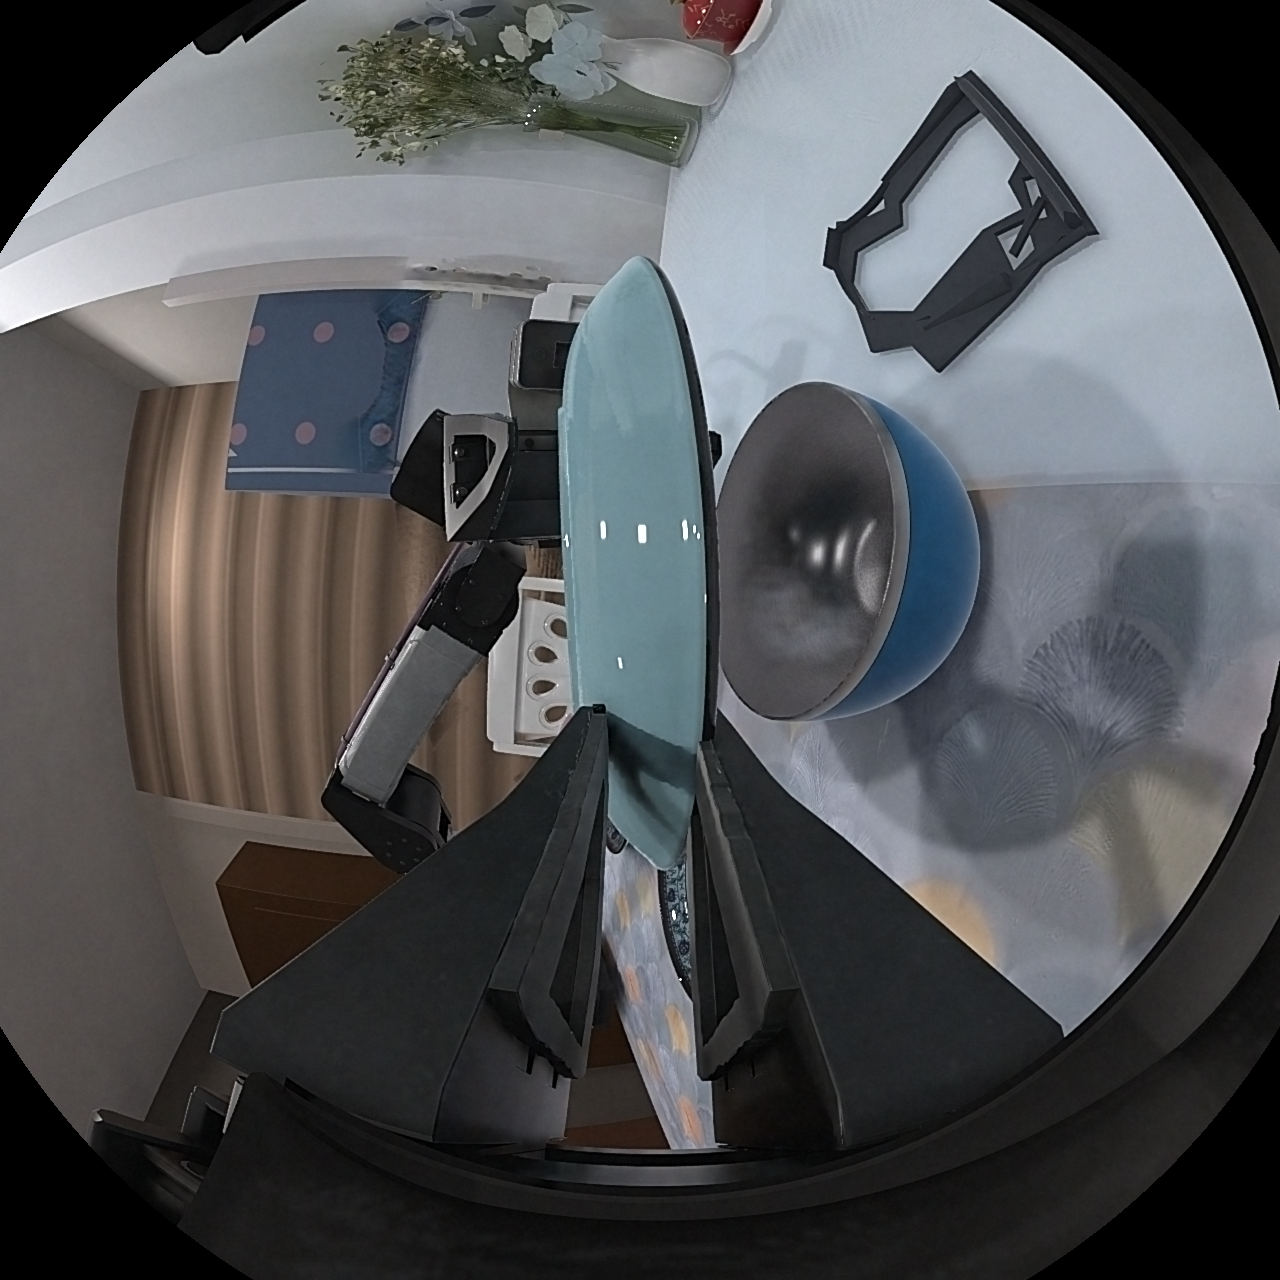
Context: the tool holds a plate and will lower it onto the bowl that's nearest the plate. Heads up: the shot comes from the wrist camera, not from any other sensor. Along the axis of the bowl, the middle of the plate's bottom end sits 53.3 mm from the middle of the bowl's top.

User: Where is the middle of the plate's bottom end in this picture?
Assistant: [632, 564]
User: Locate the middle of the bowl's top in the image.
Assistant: [776, 547]
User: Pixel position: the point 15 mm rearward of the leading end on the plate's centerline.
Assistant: [584, 566]
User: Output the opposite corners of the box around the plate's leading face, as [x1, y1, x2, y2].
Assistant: [604, 257, 722, 868]
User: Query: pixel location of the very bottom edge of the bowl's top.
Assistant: [750, 712]
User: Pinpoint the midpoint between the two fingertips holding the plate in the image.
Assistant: [648, 730]
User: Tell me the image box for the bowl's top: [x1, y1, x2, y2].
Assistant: [707, 380, 896, 721]
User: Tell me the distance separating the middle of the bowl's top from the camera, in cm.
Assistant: 18.6 cm
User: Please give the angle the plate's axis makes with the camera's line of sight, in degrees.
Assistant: 82
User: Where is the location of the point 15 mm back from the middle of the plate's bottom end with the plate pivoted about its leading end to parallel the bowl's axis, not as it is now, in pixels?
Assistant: [584, 559]
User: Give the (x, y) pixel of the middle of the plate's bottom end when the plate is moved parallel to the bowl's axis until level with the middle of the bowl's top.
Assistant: [780, 581]
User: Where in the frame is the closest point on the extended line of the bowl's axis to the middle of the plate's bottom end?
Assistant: [632, 526]
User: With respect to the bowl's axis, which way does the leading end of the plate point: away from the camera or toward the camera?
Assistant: toward
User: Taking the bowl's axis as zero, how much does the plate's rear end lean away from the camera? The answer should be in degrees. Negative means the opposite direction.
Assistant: +6
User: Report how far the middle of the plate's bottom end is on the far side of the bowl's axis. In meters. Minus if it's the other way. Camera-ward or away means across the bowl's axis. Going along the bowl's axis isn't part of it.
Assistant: -0.0059
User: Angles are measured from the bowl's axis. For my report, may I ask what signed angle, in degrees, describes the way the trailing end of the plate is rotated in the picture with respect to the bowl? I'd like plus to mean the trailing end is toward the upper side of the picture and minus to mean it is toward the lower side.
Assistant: -9°
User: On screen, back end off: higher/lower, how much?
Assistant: Lower, 9°
